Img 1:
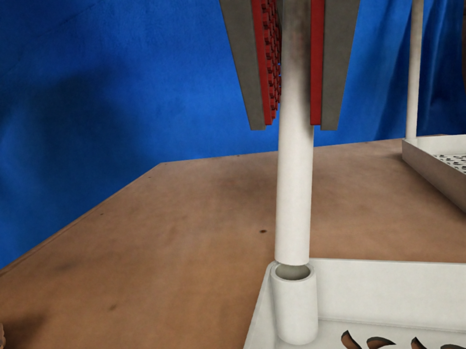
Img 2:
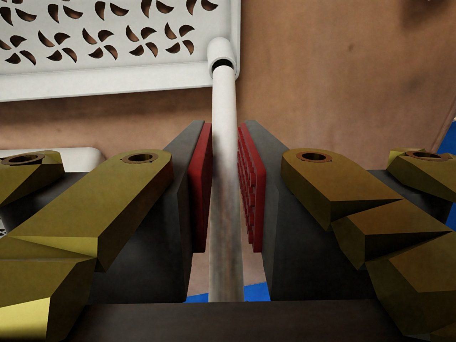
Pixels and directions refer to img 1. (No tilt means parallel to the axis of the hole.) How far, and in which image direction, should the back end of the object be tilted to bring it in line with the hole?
6° to the left
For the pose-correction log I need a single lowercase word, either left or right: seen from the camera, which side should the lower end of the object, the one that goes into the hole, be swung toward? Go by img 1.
right
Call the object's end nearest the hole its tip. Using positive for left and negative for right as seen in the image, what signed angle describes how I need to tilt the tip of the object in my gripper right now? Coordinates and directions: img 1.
-6°
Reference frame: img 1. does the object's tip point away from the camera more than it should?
no
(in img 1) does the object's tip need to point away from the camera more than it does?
yes
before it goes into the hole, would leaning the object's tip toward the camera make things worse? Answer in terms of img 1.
yes
